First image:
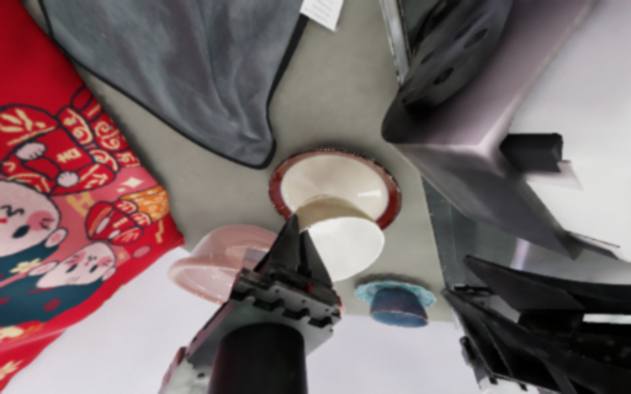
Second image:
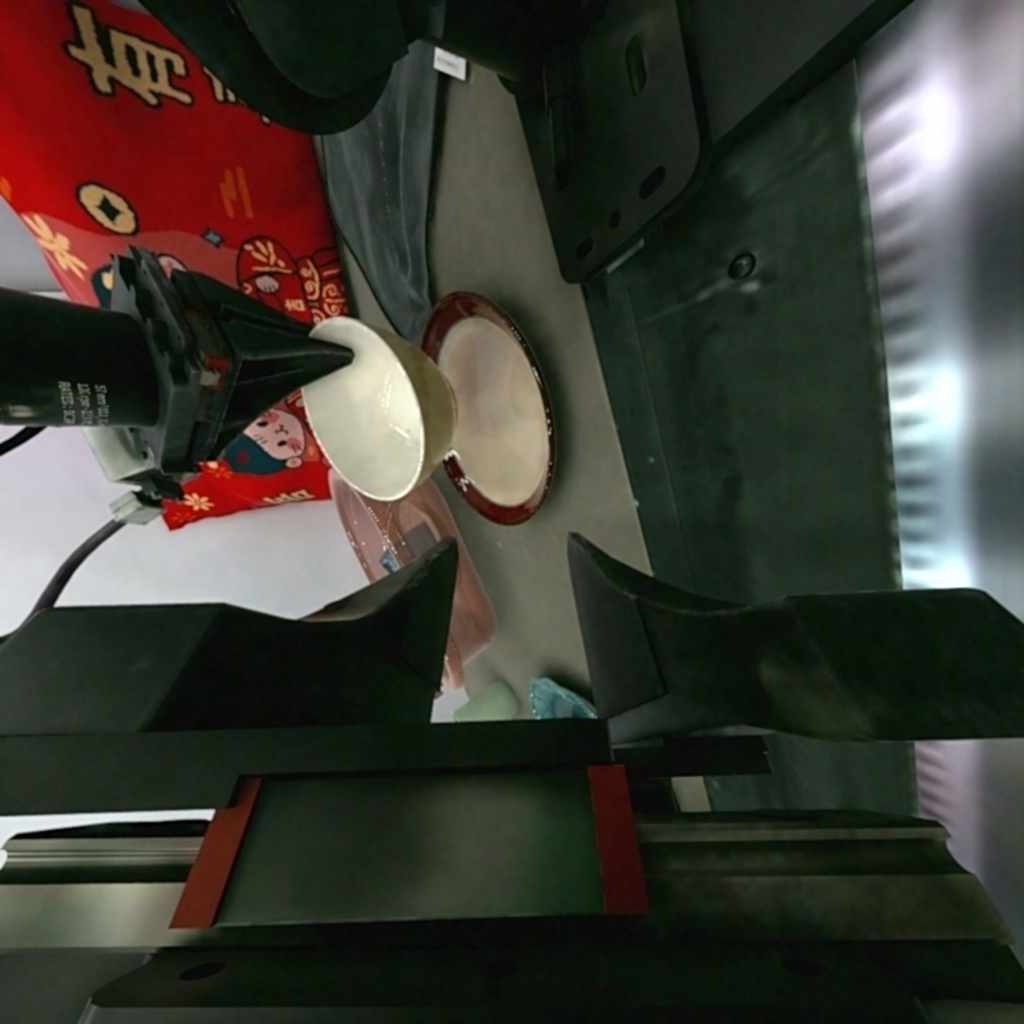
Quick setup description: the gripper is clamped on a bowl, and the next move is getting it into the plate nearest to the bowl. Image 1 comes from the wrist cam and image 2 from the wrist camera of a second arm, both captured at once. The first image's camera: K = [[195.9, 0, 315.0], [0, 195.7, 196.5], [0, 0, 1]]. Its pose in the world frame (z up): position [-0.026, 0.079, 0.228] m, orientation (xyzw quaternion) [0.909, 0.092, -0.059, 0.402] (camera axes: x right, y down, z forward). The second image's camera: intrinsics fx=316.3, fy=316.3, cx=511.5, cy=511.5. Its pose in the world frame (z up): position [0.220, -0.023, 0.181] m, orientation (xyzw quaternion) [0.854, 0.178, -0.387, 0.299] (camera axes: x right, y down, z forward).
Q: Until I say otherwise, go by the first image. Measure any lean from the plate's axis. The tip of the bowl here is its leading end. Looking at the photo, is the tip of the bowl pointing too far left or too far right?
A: It's pointing too far left.
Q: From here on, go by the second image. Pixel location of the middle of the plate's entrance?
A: [472, 425]
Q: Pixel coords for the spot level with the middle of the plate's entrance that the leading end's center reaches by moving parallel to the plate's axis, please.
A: [463, 397]
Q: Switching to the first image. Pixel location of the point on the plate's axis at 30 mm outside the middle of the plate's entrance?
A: [328, 220]
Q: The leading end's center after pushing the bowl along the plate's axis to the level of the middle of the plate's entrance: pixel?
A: [325, 194]
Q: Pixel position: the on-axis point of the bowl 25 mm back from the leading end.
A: [325, 228]
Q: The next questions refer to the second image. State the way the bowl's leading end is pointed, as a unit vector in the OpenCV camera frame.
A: [0.48, -0.40, 0.78]
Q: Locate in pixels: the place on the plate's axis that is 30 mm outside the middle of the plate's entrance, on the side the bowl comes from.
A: [443, 433]
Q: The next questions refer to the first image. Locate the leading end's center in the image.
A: [321, 214]
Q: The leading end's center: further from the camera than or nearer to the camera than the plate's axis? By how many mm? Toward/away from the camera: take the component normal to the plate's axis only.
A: 21.9 mm nearer
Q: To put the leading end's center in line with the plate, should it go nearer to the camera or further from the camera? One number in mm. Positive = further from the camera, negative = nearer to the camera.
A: 21.9
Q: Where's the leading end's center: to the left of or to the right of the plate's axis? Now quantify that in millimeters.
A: 12.1 mm left
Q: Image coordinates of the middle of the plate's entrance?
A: [331, 205]
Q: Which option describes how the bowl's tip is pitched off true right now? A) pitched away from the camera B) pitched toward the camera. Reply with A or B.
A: A
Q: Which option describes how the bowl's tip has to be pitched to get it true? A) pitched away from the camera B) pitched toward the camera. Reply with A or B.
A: B
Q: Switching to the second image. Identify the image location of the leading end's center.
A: [424, 406]
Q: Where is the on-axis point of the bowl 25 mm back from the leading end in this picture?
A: [402, 410]
